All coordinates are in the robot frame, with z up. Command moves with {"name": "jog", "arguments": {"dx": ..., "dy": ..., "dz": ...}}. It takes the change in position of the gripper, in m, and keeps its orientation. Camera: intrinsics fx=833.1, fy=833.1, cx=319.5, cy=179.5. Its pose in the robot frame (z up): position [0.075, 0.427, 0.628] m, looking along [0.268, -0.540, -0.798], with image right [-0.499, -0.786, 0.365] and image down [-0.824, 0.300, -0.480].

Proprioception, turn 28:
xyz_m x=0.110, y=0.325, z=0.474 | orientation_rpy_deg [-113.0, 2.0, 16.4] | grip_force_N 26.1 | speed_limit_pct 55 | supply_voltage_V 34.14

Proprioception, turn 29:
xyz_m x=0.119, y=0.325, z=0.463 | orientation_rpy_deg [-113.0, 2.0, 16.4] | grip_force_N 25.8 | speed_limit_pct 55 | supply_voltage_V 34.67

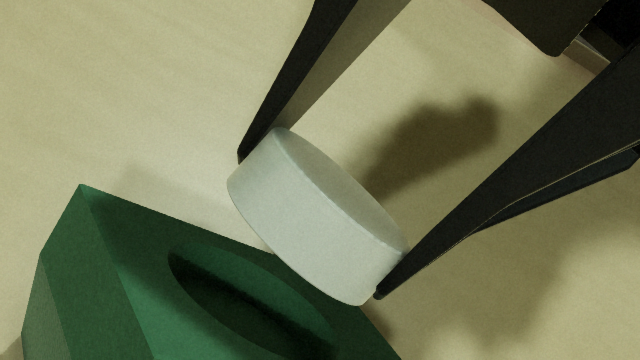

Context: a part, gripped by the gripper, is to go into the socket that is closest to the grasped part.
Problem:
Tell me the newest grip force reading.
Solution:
25.8 N

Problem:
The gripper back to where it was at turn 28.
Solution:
{"name": "jog", "arguments": {"dx": -0.009, "dy": 0.000, "dz": 0.011}}

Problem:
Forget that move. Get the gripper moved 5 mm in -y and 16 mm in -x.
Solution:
{"name": "jog", "arguments": {"dx": -0.016, "dy": -0.005, "dz": 0.000}}

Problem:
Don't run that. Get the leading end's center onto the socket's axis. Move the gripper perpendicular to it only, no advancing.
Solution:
{"name": "jog", "arguments": {"dx": -0.003, "dy": 0.006, "dz": 0.006}}
